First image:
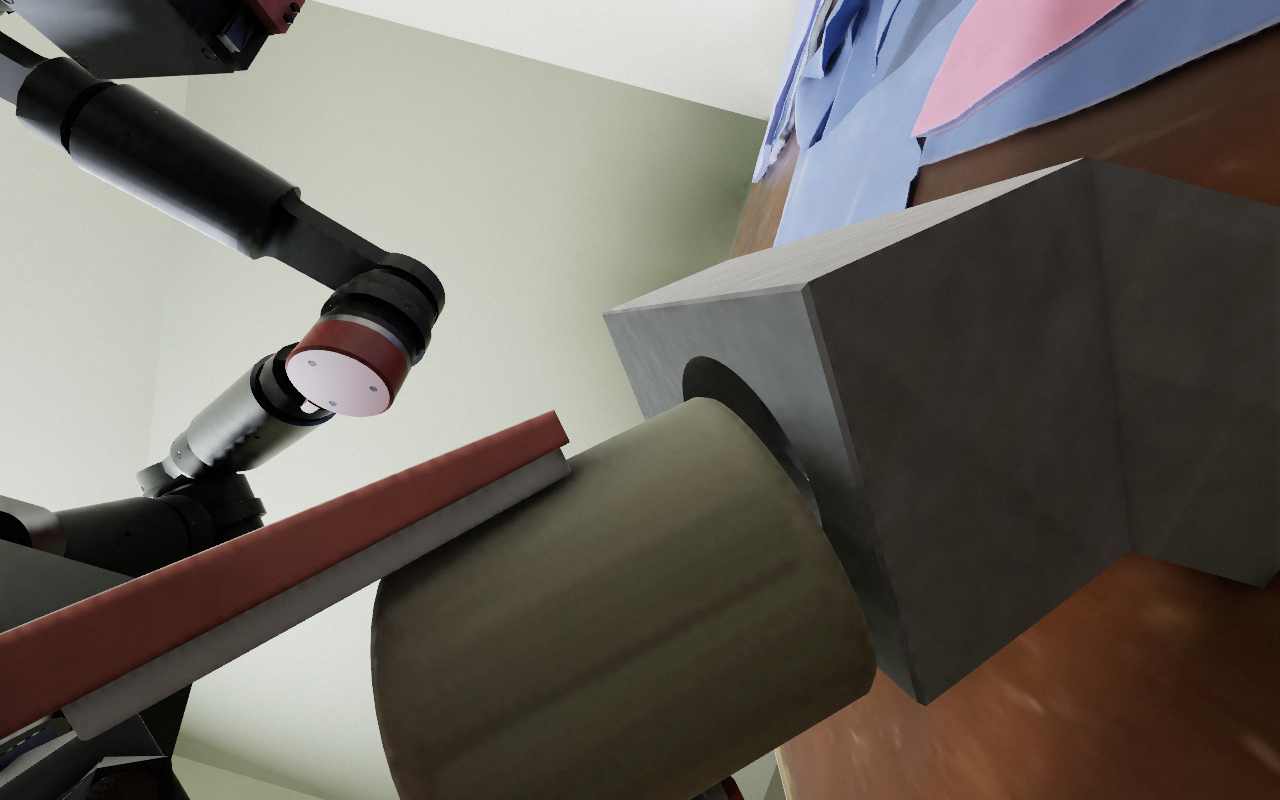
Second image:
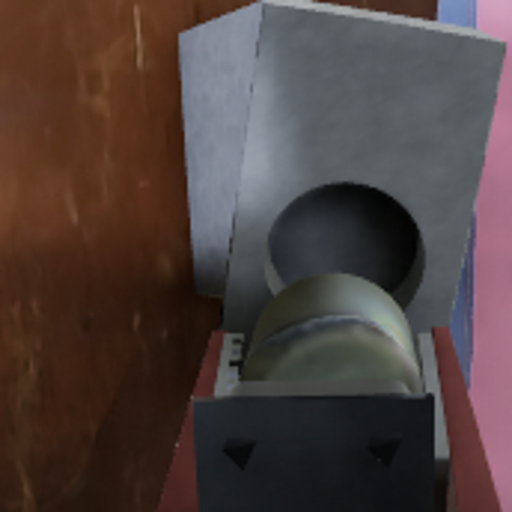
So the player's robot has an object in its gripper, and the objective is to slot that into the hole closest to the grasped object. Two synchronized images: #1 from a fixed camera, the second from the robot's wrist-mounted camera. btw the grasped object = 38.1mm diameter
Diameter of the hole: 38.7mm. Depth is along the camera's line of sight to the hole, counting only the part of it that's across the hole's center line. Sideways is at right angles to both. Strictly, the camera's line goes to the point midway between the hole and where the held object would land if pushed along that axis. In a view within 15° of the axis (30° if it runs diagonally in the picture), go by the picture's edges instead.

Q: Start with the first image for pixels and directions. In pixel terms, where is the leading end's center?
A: (771,527)
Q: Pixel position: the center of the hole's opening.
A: (740,460)
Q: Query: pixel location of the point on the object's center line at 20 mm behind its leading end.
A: (629,602)
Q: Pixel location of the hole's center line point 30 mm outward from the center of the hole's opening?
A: (581,546)
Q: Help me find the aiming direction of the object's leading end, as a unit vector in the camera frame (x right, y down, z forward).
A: [0.90, -0.43, 0.11]
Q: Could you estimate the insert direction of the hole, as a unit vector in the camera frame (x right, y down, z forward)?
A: [0.88, -0.42, 0.22]
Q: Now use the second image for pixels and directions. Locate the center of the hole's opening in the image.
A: (344,261)
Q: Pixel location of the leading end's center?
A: (332,348)
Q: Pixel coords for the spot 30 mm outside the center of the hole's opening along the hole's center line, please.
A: (347,306)
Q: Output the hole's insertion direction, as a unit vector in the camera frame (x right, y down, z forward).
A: [0.01, -0.32, 0.95]
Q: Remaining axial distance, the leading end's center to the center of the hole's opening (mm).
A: 7 mm
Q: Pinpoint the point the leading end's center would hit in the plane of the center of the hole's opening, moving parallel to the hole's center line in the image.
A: (332,336)
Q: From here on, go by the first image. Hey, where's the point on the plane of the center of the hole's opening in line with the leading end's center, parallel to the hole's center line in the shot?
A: (818,499)
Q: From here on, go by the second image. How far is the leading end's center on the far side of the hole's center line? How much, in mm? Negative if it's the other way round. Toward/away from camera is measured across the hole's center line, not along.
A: 20
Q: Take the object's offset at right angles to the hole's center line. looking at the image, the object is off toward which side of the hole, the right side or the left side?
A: the left side
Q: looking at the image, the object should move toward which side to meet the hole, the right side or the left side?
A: the right side
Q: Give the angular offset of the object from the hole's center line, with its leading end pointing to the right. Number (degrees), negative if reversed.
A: 0.8
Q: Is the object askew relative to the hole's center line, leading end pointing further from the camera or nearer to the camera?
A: Further
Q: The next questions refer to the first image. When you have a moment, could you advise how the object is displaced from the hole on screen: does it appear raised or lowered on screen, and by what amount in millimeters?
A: Lowered, 10 mm
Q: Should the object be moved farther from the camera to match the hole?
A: Yes
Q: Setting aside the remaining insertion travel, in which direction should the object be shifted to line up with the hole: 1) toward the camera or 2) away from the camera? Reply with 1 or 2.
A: 2
